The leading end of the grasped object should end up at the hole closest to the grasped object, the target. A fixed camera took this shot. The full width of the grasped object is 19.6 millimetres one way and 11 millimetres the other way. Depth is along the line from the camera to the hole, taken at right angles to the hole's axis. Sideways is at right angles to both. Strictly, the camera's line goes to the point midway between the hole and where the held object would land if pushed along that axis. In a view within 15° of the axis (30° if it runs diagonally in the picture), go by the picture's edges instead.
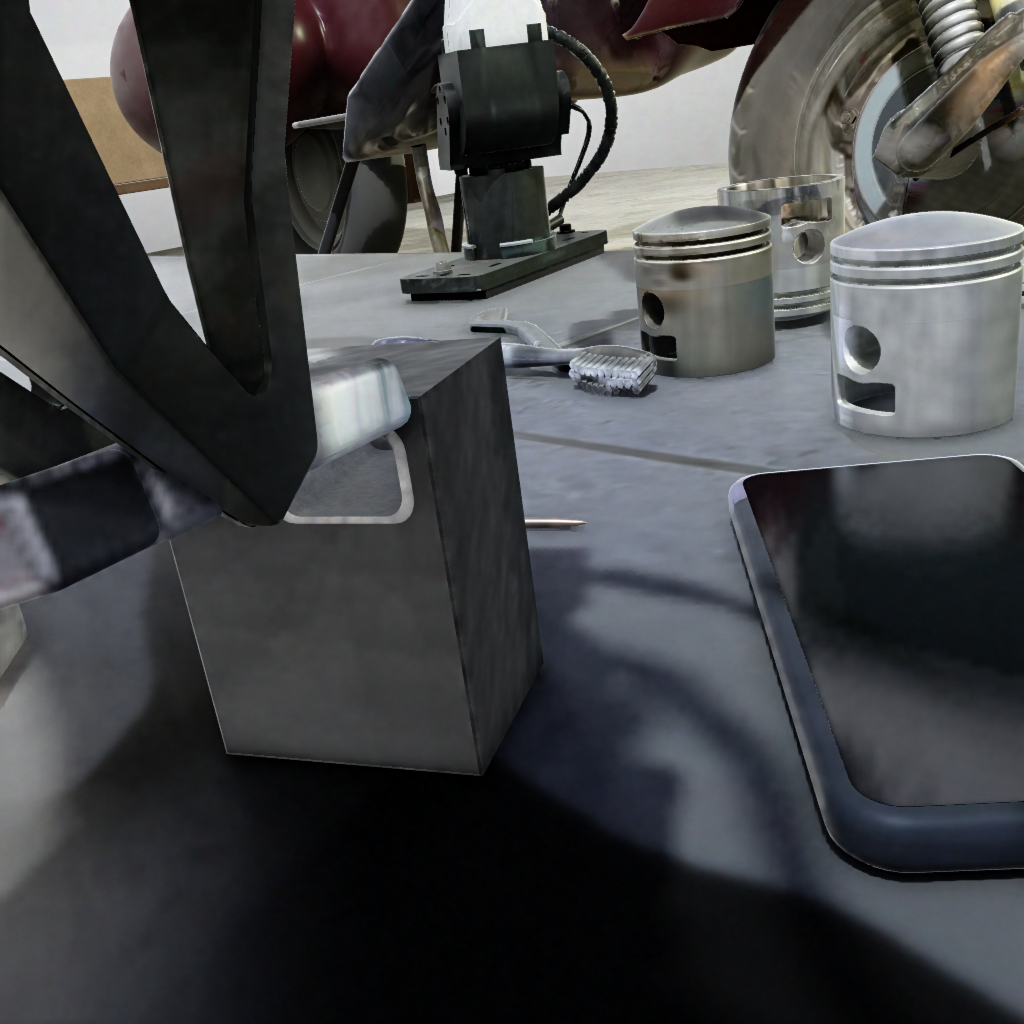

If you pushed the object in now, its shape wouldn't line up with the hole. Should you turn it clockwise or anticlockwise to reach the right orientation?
Turn it clockwise.
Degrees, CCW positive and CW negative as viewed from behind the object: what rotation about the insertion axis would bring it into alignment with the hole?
-15°
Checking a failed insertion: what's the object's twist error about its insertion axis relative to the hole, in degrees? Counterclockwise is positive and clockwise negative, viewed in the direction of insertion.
15°
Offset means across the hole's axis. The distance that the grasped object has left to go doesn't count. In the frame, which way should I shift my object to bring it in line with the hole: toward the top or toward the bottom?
bottom
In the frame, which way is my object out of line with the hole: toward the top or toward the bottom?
top
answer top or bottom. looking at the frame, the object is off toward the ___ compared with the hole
top
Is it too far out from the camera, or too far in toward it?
Too far in toward the camera, 14 mm.
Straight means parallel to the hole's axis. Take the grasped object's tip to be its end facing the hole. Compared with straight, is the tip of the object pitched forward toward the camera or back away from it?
The tip is pitched back away from the camera.
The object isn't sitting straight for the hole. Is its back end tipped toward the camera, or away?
Toward
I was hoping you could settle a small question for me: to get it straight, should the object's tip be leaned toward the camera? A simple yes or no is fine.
Yes
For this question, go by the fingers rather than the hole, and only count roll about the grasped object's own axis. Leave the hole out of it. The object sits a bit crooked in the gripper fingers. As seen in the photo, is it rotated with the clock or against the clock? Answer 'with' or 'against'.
against
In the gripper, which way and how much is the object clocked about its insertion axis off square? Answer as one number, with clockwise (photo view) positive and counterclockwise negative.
-14°
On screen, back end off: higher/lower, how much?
Higher, 5°
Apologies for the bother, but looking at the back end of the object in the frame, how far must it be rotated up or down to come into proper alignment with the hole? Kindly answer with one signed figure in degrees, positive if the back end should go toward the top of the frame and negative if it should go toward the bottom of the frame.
-5°
